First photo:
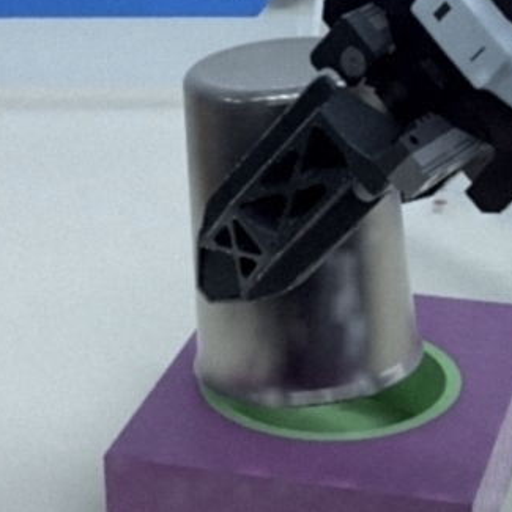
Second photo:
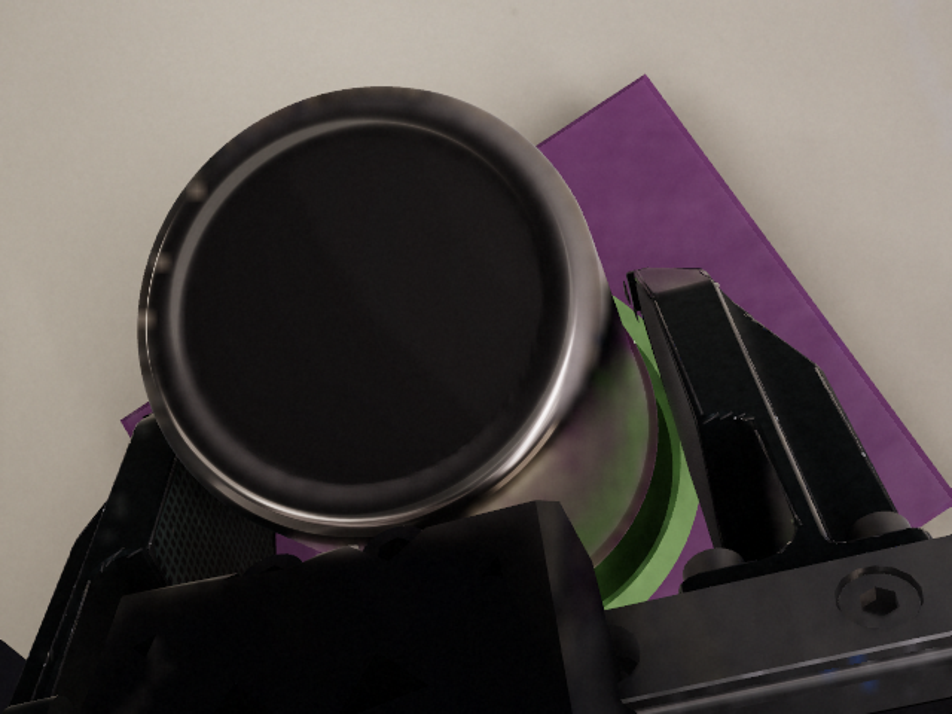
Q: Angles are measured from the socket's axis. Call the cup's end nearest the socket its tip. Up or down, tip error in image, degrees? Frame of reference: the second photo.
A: Down 4°
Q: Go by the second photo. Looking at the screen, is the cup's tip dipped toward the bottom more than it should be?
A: Yes
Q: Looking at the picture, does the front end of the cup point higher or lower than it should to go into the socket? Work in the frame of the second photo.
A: lower
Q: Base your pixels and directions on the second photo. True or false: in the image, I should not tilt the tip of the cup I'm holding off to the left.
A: False
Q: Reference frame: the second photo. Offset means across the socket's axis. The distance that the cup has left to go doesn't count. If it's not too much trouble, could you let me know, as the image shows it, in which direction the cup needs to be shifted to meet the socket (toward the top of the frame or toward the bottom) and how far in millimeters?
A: Toward the bottom of the frame, 4 mm
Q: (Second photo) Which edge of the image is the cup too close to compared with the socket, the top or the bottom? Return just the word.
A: top
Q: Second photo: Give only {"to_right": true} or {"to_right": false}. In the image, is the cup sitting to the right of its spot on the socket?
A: {"to_right": false}
